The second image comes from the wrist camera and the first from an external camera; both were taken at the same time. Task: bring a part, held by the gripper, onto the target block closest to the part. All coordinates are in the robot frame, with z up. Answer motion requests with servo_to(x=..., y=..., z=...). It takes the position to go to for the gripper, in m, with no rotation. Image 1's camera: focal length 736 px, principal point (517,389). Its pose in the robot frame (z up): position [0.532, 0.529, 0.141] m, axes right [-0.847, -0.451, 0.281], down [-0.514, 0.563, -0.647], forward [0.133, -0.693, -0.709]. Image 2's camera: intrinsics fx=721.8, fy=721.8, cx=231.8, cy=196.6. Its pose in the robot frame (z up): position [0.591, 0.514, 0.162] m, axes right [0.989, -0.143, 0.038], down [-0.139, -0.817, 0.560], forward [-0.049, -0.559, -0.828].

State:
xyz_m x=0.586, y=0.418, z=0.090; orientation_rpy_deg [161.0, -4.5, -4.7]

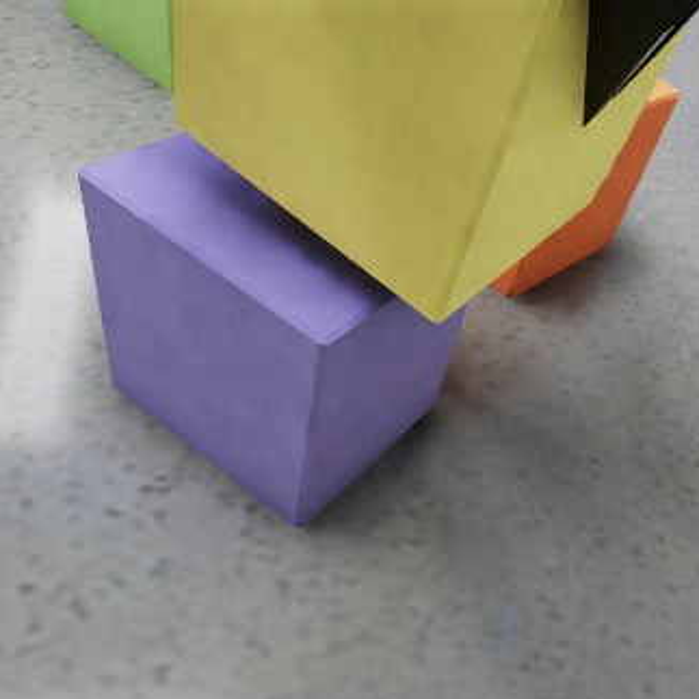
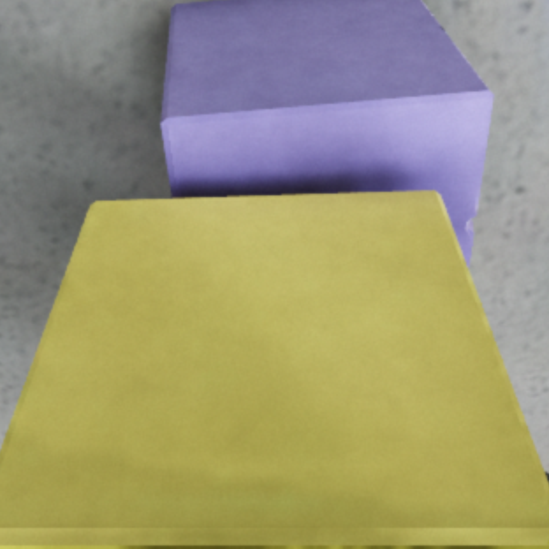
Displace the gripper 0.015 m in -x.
servo_to(x=0.571, y=0.418, z=0.090)
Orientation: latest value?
[161.0, -4.5, -4.7]
